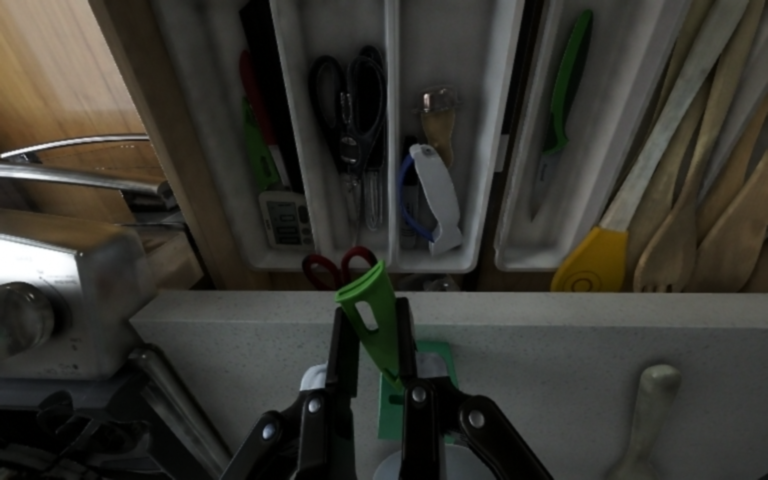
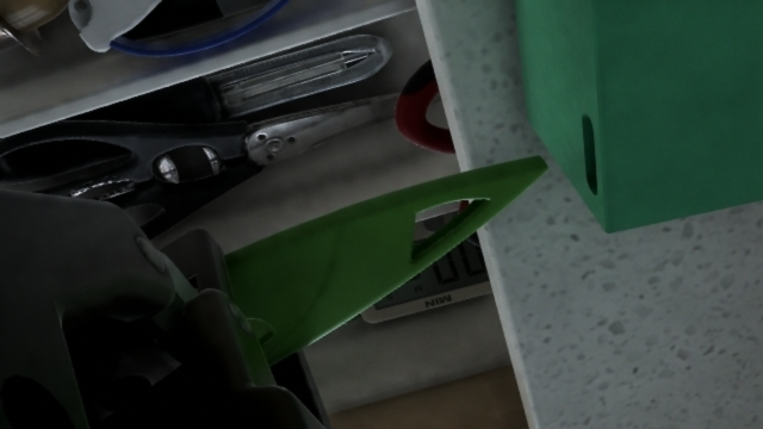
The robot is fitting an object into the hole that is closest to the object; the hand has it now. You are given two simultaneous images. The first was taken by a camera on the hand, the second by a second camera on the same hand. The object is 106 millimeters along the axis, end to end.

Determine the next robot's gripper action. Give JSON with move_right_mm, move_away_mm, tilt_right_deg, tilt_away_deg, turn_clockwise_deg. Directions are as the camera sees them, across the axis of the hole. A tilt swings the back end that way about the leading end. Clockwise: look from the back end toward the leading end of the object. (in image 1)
{"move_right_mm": 1.2, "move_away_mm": -2.4, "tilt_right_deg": 13, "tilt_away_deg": 6, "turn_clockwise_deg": 0}
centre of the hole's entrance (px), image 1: (400, 399)
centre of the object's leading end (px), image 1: (399, 389)
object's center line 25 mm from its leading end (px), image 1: (393, 368)
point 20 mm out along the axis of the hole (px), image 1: (402, 382)
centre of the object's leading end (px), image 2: (544, 162)
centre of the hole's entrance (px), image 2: (589, 154)
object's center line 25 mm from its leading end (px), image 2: (421, 221)
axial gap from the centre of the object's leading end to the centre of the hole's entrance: 7.6 mm
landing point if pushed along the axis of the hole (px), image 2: (585, 152)
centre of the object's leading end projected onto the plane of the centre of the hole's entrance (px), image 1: (398, 396)
